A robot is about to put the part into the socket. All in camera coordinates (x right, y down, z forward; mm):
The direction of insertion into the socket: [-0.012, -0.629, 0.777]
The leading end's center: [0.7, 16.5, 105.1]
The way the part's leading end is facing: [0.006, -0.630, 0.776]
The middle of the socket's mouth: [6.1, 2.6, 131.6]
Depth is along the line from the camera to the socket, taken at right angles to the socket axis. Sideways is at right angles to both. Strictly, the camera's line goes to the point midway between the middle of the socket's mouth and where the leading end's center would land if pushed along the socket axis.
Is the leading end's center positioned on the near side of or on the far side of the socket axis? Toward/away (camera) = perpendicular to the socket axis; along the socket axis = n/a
near side
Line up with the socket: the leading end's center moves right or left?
right
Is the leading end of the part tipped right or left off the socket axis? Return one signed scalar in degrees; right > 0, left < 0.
1.0
